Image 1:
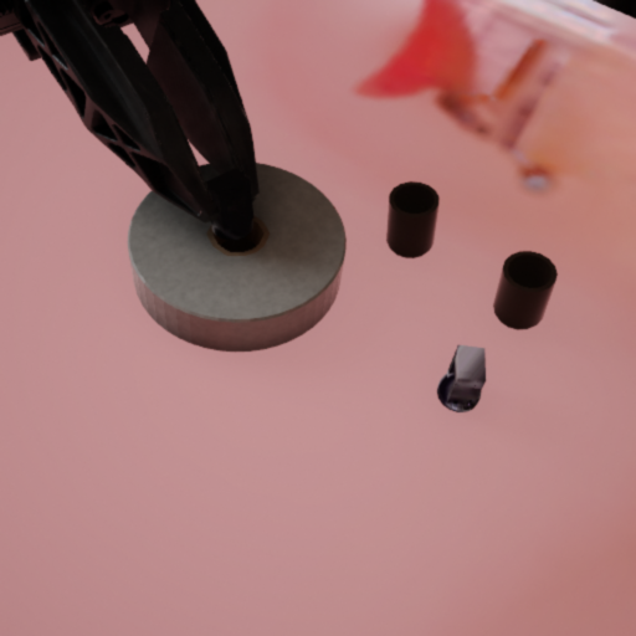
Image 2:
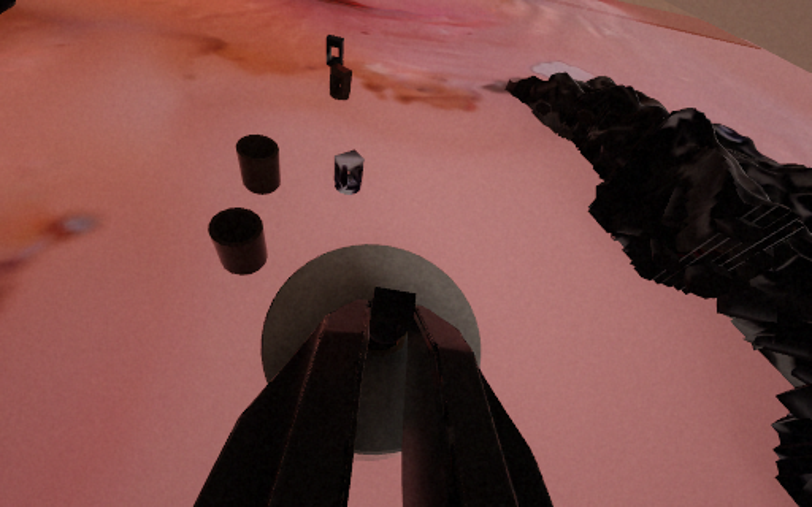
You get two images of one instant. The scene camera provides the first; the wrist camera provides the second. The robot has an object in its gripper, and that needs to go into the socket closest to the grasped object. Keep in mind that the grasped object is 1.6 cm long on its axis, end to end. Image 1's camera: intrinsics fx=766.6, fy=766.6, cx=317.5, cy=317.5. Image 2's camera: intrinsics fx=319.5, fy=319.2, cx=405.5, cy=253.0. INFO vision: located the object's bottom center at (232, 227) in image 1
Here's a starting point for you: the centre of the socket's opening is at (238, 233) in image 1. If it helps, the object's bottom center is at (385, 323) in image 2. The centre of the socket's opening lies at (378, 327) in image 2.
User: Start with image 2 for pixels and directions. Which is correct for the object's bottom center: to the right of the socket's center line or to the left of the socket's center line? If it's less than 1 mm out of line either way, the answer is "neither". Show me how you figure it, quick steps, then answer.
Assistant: Bottom at (385, 323), socket at (378, 327)
Gap along the axis ≈ 3.3 mm
Pushed straight in, it lands at (383, 328)
Its miss has a component of 6.0 px right
Scale that way ≈ 3.51 px/mm
Offset = 6.0 / 3.51 = 1.7 mm
So: right
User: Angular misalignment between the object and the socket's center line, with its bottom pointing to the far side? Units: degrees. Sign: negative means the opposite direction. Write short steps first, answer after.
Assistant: If it were straight, the object would be seen about 26° from end-on
It's seen about 18° from end-on
Its tail end leans 26 - 18 = 8° to the near side, so its bottom points to the far side
So: 8
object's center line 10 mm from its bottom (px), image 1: (229, 199)
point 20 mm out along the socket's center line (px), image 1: (238, 181)
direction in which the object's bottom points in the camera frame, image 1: [0.02, 0.68, 0.73]
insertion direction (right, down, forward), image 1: [-0.08, 0.60, 0.80]
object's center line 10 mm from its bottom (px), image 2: (390, 312)
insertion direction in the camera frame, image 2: [-0.18, 0.60, 0.78]
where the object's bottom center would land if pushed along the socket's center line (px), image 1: (233, 235)
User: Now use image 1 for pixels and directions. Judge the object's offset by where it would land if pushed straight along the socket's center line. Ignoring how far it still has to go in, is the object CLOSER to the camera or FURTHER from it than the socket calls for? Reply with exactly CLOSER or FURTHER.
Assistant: CLOSER
